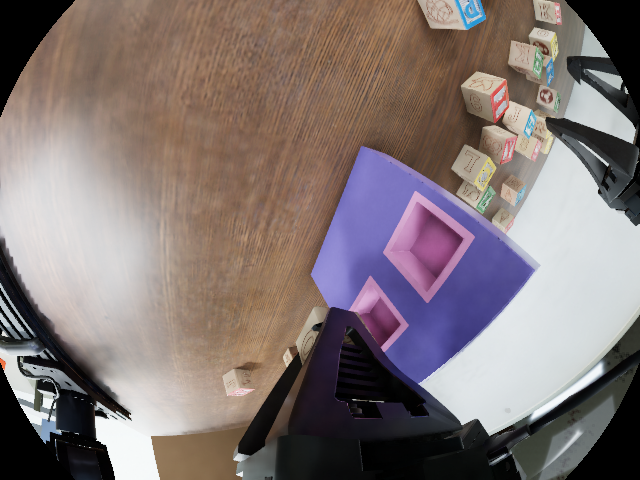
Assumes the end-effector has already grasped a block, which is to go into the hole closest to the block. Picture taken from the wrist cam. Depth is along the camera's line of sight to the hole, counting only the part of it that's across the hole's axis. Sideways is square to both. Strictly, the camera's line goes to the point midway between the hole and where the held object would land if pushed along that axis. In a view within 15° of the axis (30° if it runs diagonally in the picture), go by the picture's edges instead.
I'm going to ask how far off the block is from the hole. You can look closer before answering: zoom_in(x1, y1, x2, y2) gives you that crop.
zoom_in(290, 220, 490, 420)
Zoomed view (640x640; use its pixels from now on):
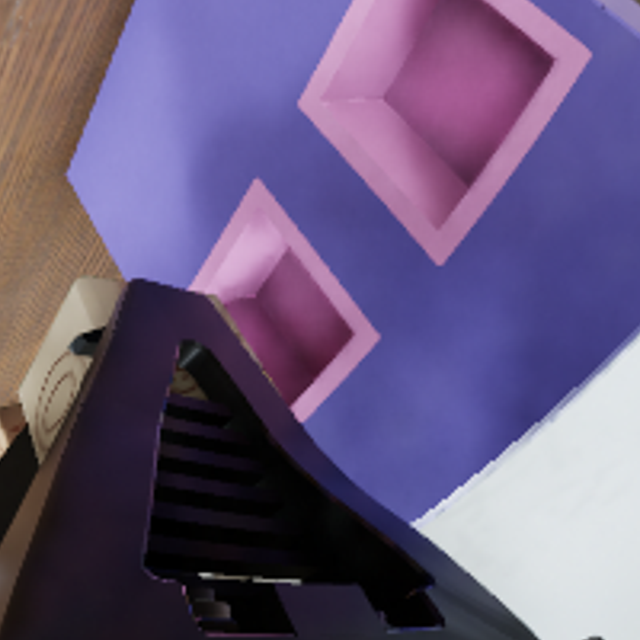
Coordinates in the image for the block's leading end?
(216, 408)
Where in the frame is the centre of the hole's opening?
(265, 321)
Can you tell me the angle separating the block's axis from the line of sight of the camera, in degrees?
53 deg
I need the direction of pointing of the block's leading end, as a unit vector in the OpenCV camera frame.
[0.88, 0.27, 0.40]
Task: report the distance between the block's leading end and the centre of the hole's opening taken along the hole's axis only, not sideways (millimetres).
15.2 mm
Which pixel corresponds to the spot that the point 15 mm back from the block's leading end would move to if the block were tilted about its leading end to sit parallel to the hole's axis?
(146, 429)
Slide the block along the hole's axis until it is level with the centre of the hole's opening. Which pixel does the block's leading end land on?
(277, 388)
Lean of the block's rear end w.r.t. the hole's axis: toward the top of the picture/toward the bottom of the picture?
up
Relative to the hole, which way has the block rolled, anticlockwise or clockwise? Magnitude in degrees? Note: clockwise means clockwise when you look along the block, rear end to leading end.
anticlockwise, 11 deg
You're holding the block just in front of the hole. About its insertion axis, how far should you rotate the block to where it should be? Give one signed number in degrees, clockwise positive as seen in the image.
+11°
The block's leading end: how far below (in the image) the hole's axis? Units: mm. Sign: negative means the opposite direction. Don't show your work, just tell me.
13.2
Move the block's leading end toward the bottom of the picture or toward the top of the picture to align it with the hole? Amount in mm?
up, 13.2 mm
